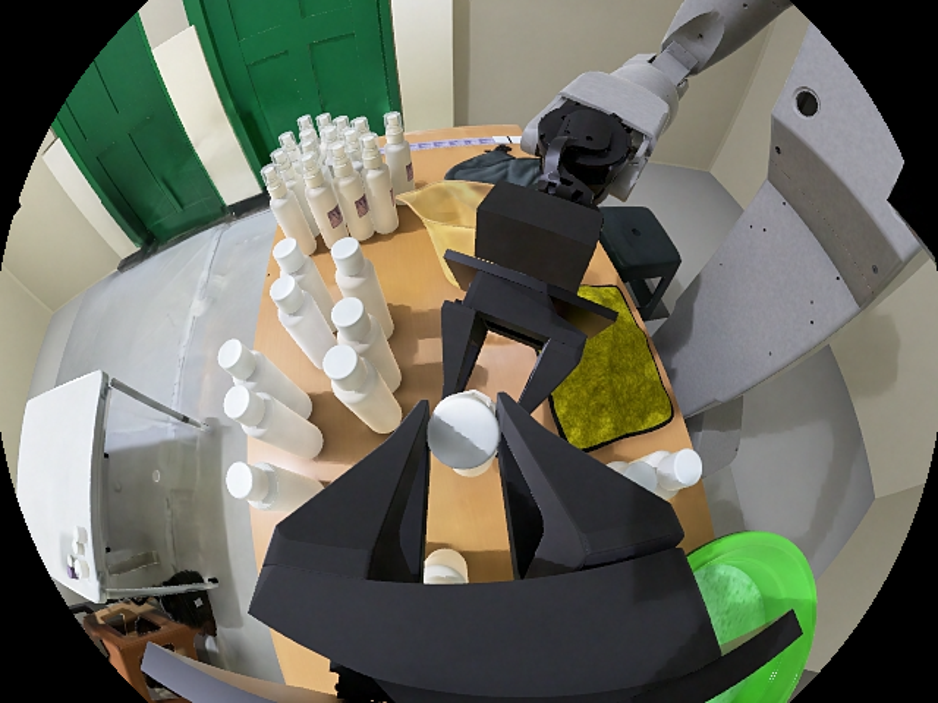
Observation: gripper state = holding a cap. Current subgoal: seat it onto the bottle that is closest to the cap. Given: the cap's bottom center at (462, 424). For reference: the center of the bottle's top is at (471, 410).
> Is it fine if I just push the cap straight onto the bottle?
Not yet. Swing the cap's upper end 23 degrees up in the image, pivoting on its bottom. Move the cap 3.8 mm right and 8.2 mm up in the image. Then push it straight on.
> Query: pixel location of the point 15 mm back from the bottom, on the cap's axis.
(463, 431)
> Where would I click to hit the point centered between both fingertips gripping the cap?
(462, 408)
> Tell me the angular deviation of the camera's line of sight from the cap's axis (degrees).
9
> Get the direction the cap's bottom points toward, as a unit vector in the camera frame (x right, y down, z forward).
[-0.03, 0.07, 1.00]
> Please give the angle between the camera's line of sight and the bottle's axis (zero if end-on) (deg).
16
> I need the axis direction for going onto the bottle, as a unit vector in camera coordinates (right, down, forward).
[-0.01, 0.45, 0.89]
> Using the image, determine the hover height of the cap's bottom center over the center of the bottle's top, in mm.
8.2
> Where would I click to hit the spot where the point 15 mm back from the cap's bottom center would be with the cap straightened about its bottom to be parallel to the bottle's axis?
(462, 414)
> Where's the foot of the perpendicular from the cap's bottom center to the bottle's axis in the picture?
(472, 405)
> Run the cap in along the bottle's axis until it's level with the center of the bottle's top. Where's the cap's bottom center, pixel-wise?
(462, 429)
